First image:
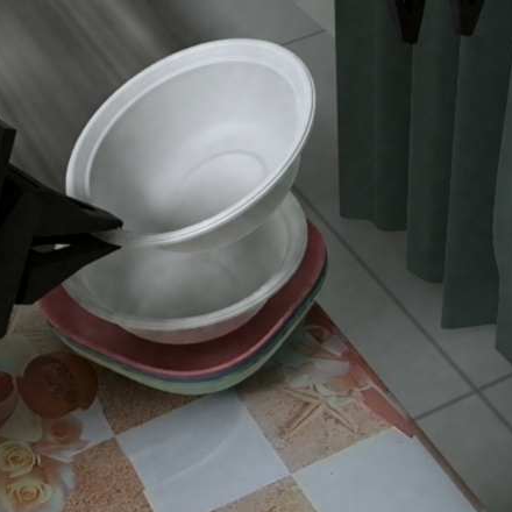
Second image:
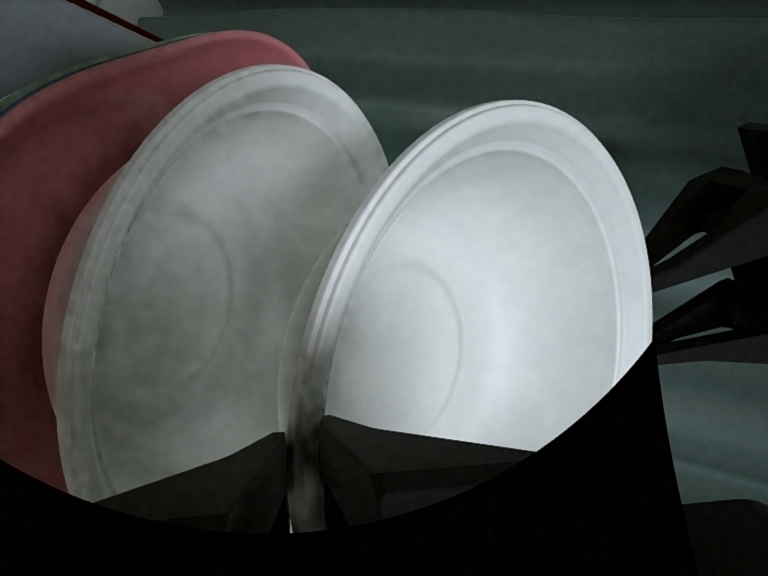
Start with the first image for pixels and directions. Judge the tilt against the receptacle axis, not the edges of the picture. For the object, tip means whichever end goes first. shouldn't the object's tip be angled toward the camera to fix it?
yes
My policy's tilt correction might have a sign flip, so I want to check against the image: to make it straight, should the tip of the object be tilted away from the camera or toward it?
The tip should be tilted toward the camera.
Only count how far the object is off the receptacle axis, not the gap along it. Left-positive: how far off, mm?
-23.5 mm
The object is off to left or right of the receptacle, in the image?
Right
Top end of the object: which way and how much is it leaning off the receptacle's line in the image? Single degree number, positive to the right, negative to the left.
-18.0°
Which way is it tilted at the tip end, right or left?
right
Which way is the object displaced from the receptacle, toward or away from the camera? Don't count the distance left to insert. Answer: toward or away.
away
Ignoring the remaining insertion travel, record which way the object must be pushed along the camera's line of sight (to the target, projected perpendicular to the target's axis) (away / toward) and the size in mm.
Toward, 5.2 mm
